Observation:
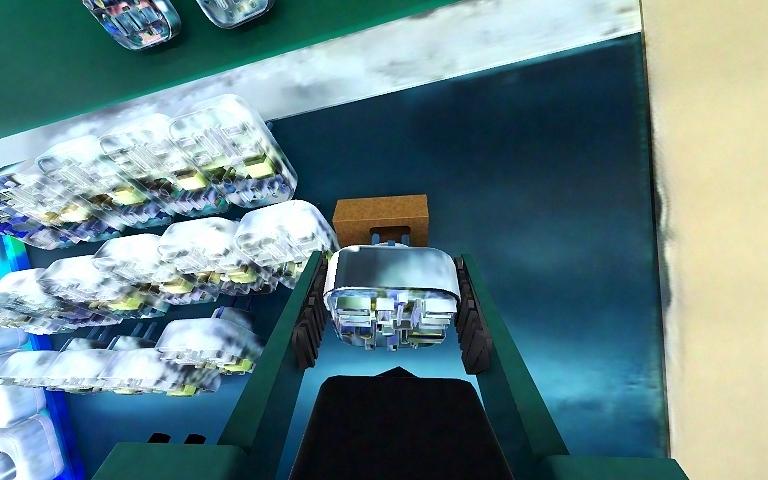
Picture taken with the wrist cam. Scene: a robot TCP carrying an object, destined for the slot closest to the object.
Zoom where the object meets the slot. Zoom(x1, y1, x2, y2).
zoom(340, 200, 500, 360)
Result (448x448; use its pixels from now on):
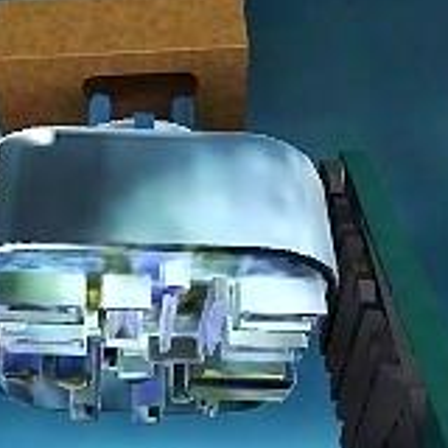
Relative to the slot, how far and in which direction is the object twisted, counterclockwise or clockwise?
It's twisted 7° clockwise.
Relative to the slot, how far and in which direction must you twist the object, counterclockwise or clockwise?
Twist it 7° counterclockwise.
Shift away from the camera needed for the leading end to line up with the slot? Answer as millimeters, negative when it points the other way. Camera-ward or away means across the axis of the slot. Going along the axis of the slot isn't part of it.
-2.2
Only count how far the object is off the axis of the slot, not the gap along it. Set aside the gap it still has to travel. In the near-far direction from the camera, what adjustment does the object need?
Move it nearer the camera.
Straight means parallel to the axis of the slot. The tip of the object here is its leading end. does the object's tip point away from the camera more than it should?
no
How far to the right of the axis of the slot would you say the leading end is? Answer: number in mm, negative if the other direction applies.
0.3
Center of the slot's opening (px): (140, 87)
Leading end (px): (141, 97)
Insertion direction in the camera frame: [0.04, -0.71, 0.70]
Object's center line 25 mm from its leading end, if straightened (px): (139, 181)
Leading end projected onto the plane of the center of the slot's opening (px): (141, 94)
